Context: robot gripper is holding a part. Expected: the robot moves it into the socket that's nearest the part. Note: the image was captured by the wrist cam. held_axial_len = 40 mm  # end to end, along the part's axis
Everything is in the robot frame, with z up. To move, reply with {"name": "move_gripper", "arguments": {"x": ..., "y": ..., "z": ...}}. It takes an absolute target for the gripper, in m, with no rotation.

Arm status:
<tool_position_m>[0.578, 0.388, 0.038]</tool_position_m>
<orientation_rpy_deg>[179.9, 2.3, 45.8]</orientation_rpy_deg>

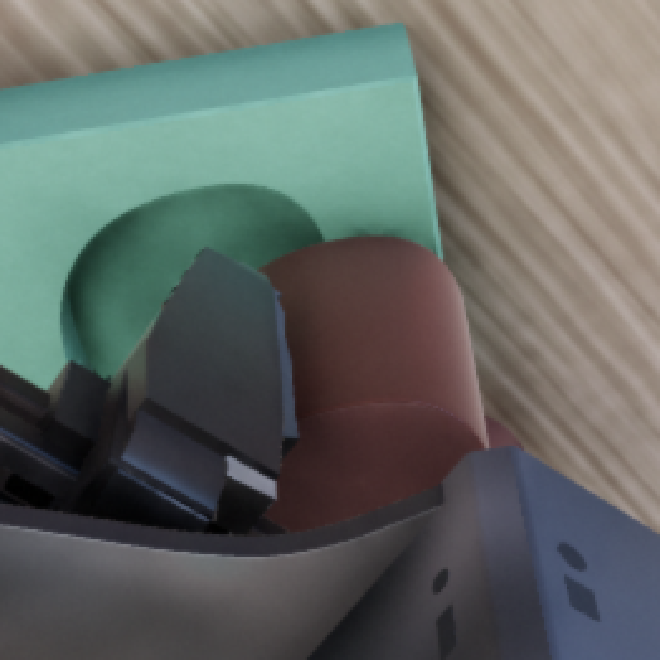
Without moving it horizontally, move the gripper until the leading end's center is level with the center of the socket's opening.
{"name": "move_gripper", "arguments": {"x": 0.578, "y": 0.388, "z": 0.036}}
